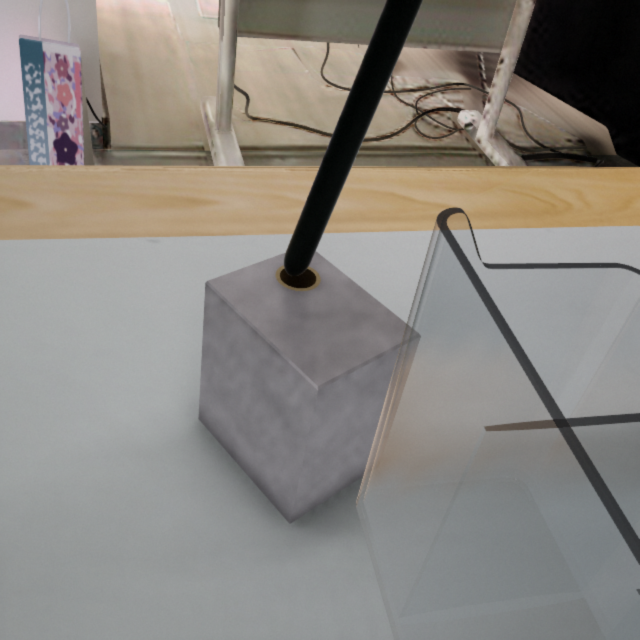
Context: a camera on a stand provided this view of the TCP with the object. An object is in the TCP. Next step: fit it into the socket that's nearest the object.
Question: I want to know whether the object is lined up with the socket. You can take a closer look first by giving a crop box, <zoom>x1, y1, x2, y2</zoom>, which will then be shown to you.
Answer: <zoom>220, 200, 340, 320</zoom>
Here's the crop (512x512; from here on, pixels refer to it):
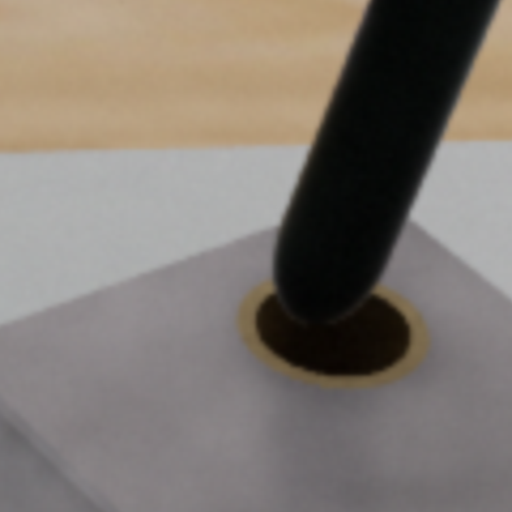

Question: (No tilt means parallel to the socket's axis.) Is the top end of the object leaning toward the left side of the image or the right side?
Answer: Right side

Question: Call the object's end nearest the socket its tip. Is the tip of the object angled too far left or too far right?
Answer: Too far left

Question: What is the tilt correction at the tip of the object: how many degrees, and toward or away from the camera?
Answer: 2° away from the camera

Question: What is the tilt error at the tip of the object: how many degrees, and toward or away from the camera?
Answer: 2° toward the camera
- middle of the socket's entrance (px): (333, 328)
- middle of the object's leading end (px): (303, 317)
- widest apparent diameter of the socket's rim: 158 px
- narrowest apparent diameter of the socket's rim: 93 px
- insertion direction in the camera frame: [-0.15, 0.75, 0.64]
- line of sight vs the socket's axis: 53 degrees

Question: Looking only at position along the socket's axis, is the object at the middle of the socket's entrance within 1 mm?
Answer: yes
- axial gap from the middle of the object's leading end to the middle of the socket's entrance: 0.5 mm
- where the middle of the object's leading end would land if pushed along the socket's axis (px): (302, 322)
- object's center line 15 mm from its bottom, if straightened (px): (331, 129)
